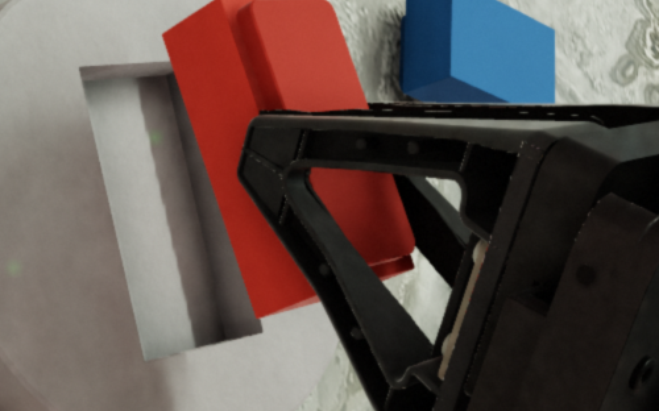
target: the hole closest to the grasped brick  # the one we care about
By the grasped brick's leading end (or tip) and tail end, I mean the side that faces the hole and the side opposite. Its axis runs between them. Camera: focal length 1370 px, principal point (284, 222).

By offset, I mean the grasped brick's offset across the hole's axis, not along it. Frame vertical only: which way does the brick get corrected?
Toward the bottom
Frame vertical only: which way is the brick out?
Toward the top
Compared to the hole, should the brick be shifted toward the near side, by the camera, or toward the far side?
Toward the near side, 1.2 mm.
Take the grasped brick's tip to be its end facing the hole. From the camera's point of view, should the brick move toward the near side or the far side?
Toward the near side.
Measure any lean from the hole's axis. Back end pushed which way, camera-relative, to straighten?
Toward the camera.
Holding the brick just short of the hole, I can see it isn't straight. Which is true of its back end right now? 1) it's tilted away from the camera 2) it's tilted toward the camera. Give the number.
1
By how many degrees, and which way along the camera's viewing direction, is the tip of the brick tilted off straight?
5° toward the camera
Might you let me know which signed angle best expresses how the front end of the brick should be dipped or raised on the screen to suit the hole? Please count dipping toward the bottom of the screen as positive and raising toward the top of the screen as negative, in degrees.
-6°
